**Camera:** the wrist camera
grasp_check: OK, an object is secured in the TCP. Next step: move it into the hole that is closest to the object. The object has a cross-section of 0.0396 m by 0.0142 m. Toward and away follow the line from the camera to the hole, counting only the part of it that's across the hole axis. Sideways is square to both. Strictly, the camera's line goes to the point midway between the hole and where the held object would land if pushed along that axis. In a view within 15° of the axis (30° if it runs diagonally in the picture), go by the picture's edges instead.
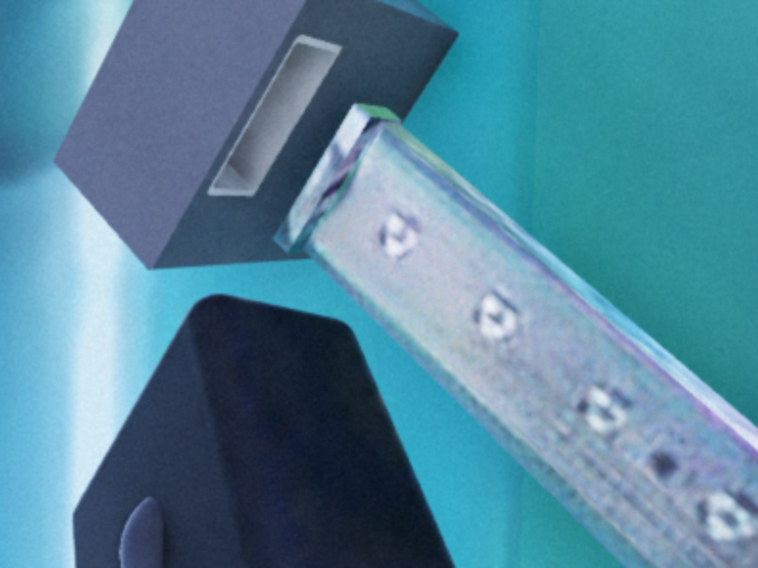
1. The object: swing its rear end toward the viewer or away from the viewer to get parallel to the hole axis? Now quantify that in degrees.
Toward, 1 deg
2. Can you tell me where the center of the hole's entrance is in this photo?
(274, 120)
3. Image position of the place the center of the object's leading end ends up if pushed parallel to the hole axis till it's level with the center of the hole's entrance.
(293, 140)
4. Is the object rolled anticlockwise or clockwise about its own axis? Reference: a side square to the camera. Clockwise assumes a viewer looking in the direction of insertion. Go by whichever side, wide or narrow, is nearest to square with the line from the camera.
Anticlockwise
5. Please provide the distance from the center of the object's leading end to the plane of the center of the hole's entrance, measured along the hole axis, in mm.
14 mm
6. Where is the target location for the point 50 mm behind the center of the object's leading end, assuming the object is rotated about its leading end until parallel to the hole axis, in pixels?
(475, 310)
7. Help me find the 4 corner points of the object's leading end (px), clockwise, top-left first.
(352, 102), (386, 107), (307, 236), (270, 239)
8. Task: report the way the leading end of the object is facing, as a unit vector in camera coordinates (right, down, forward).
[-0.70, -0.62, 0.37]
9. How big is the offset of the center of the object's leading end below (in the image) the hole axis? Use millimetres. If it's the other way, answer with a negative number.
0
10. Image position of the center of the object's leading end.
(328, 173)
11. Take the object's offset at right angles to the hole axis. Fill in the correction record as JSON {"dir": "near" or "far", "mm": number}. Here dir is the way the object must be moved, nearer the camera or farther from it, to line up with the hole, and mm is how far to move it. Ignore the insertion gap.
{"dir": "near", "mm": 12}
